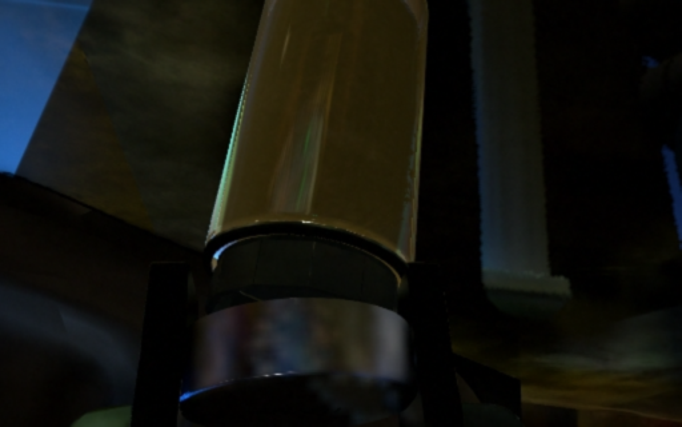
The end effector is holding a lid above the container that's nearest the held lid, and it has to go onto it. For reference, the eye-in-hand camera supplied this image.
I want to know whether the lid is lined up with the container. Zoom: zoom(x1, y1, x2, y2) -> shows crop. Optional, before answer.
zoom(110, 77, 460, 427)
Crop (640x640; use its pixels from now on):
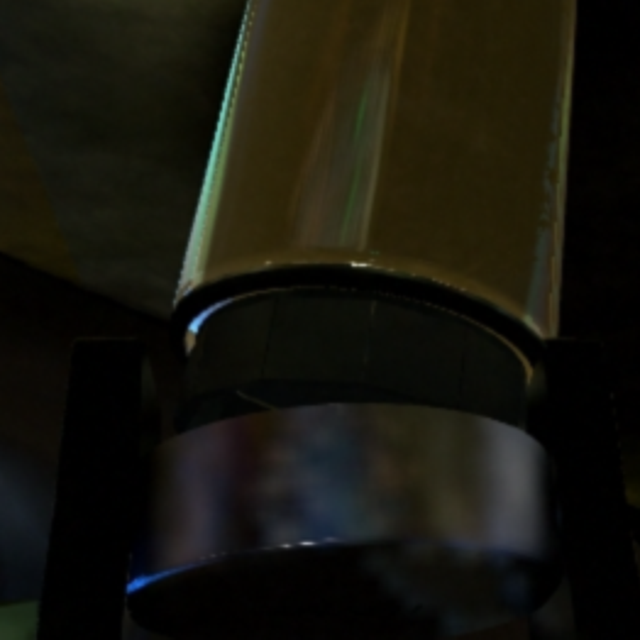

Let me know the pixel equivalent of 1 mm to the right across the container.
9.4

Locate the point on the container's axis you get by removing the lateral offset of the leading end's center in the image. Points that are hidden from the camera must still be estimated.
[342, 489]

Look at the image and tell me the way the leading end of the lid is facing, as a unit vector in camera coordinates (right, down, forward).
[-0.06, -0.87, 0.50]

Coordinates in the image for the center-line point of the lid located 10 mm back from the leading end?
[345, 580]

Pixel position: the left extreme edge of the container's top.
[173, 427]

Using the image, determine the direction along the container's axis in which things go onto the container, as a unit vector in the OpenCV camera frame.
[0.11, -0.86, 0.51]

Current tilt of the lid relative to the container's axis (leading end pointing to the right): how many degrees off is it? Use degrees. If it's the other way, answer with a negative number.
-10.0

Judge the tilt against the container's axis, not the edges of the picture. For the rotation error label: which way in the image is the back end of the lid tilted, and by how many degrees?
Right, 10.0°

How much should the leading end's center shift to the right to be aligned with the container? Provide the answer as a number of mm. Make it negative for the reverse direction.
0

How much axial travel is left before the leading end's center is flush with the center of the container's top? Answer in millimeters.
4 mm

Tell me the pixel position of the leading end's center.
[341, 483]

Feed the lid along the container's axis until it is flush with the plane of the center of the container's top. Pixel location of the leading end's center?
[347, 445]

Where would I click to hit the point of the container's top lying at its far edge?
[340, 506]

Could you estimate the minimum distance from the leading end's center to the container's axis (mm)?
2 mm
